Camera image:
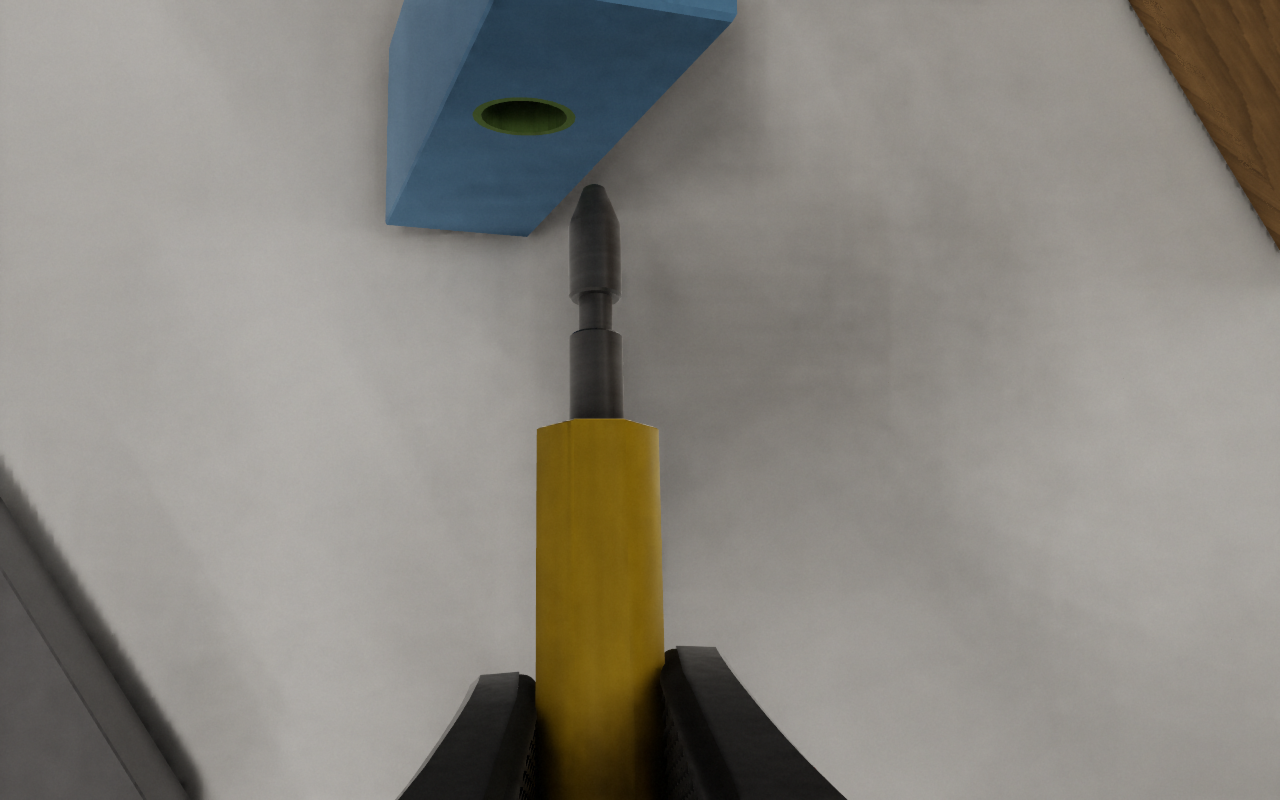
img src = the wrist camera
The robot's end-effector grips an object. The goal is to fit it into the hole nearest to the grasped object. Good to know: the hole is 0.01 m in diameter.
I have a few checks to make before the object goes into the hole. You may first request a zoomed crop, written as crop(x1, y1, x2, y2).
crop(320, 0, 830, 510)
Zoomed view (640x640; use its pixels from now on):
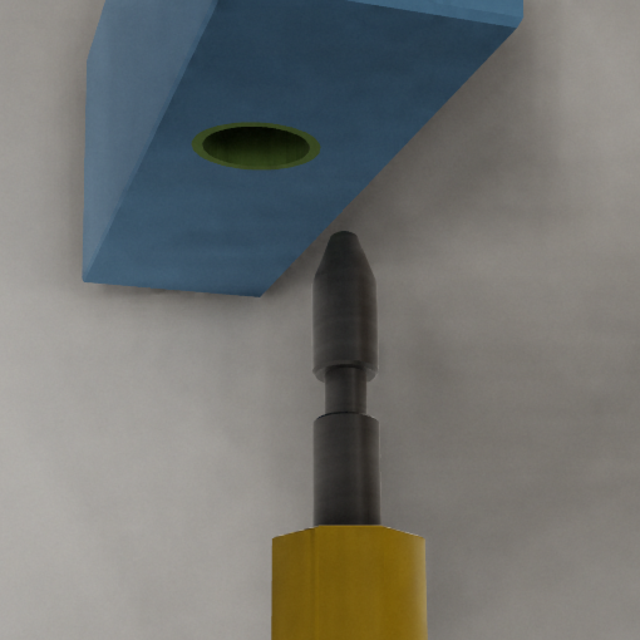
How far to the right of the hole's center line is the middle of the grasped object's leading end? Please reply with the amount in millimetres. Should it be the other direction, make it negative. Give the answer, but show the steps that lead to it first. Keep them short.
Leading end at (344, 235), hole at (256, 147)
Gap along the axis ≈ 8.7 mm
Pushed straight in, it lands at (343, 145)
Its miss has a component of 87.6 px right
Scale that way ≈ 10.74 px/mm
Offset = 87.6 / 10.74 = 8.2 mm
Answer: 8.2
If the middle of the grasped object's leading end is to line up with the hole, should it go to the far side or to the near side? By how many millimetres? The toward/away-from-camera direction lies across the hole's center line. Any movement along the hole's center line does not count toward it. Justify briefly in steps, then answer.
Leading end at (344, 235), hole at (256, 147)
Gap along the axis ≈ 8.7 mm
Pushed straight in, it lands at (343, 145)
Its miss has a component of 3.6 px to the near side
Scale that way ≈ 4.0 px/mm
Offset = 3.6 / 4.0 = 0.9 mm
Answer: Far side, 0.9 mm
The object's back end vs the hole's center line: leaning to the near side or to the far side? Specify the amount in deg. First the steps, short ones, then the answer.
If it were straight, the object would be seen about 72° from end-on
It's seen about 63° from end-on
Its back end leans 72 - 63 = 9° to the near side, so its leading end points to the far side
Answer: Near side, 9°
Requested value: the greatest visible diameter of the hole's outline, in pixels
107 px
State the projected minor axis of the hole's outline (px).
40 px
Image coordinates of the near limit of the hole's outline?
(254, 126)
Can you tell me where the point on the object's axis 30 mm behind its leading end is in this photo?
(347, 550)
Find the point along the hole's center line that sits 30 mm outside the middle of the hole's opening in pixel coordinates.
(254, 464)
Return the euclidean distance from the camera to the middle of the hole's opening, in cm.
13.7 cm
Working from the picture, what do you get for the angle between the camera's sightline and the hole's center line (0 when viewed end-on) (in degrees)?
69°
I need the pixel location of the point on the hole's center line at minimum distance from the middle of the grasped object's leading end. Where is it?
(255, 237)
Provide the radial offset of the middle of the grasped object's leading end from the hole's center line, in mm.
8.2 mm
